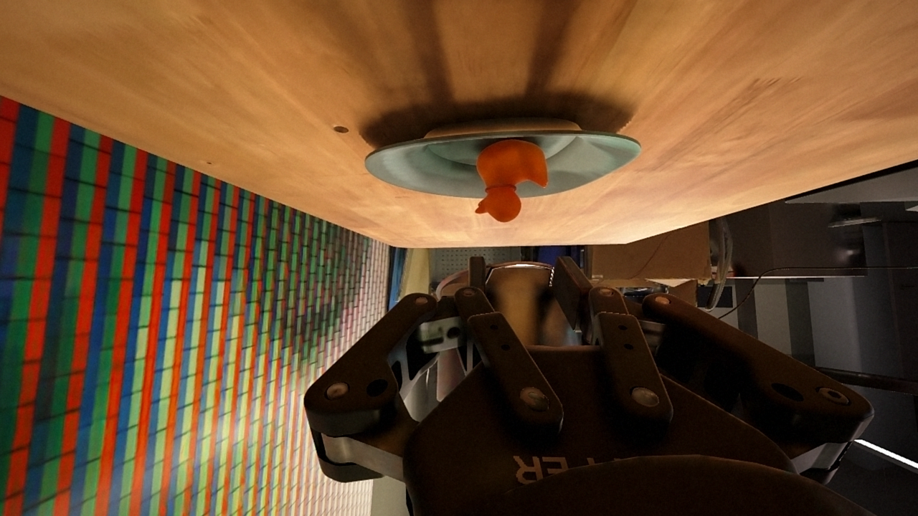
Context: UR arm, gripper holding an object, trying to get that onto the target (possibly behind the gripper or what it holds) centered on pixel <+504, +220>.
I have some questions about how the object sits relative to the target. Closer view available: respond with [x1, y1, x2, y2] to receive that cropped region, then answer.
[380, 140, 630, 390]
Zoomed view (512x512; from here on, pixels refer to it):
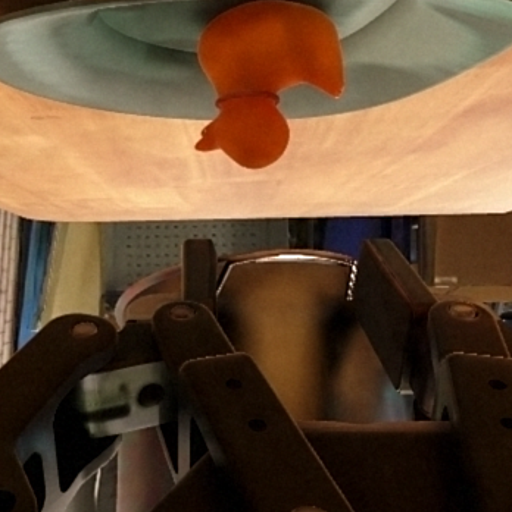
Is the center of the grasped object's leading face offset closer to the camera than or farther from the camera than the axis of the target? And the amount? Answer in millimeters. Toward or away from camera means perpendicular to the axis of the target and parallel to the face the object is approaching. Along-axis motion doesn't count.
Can't tell exactly from this view: somewhere between 2 mm closer and 9 mm farther. A closer look or another angle would help.
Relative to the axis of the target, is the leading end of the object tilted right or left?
left
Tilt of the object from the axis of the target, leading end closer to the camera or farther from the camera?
farther
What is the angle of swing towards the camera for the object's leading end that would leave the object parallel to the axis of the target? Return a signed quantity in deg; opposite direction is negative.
22.3
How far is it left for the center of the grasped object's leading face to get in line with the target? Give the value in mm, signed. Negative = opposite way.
0
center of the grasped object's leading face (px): [259, 312]
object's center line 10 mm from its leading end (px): [261, 341]
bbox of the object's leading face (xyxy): [115, 248, 409, 355]
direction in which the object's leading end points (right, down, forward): [0.00, -0.89, 0.45]
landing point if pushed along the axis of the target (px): [255, 166]
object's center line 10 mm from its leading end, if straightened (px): [259, 342]
